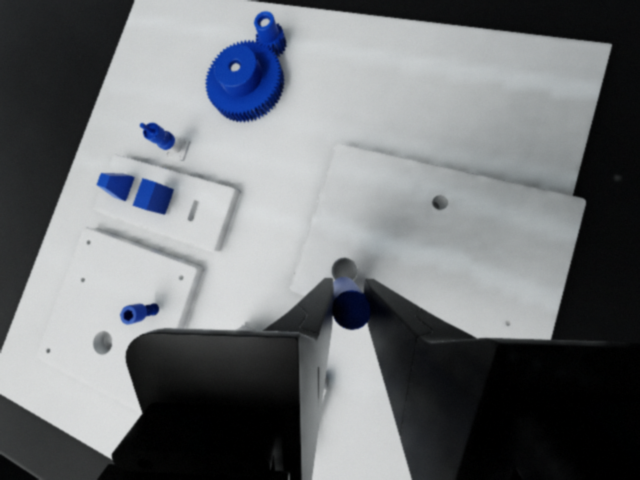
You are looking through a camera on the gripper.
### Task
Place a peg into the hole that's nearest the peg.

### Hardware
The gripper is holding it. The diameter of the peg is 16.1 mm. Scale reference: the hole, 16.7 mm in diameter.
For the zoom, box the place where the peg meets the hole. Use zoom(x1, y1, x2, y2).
zoom(280, 250, 390, 360)
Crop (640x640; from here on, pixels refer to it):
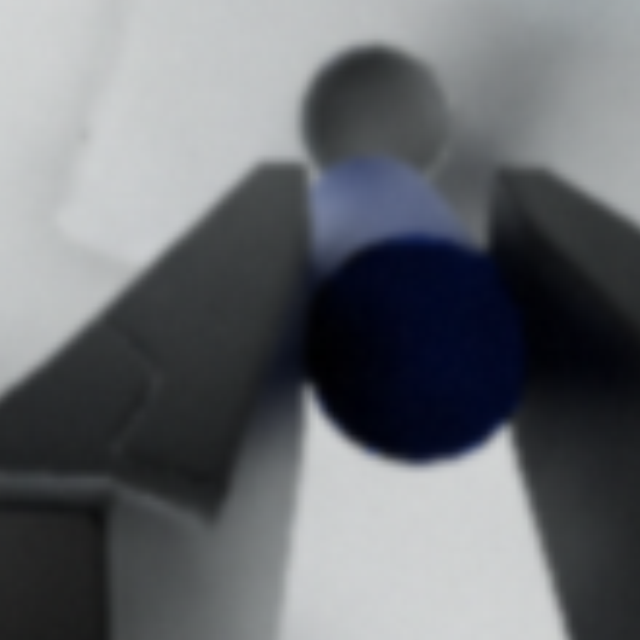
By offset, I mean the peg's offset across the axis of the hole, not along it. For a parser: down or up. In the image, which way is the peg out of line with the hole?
down
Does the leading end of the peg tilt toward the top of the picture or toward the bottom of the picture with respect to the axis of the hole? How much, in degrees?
up, 3°
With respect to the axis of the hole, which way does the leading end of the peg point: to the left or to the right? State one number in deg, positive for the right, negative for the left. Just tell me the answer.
-6
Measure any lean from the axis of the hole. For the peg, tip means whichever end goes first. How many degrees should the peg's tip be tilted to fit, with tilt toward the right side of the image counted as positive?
6°
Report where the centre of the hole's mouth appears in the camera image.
[377, 120]
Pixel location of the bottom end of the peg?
[372, 229]
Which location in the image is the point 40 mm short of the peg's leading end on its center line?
[405, 320]
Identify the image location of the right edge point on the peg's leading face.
[447, 229]
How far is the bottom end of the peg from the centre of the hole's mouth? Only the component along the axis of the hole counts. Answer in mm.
Hard to tell from nearly end-on: probably 0 to 9 mm. A side view would help.
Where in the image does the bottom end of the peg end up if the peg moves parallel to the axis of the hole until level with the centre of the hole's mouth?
[372, 228]
